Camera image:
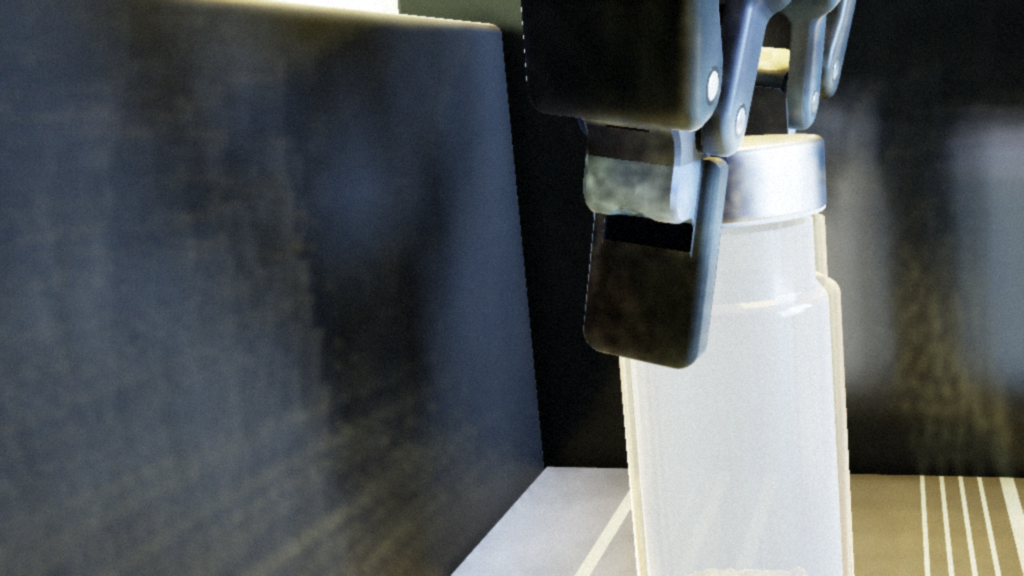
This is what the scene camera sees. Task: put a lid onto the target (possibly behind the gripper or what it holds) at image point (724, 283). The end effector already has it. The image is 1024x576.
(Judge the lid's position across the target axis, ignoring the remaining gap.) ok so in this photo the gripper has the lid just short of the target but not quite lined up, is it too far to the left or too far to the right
too far to the left
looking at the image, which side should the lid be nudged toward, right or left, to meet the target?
right
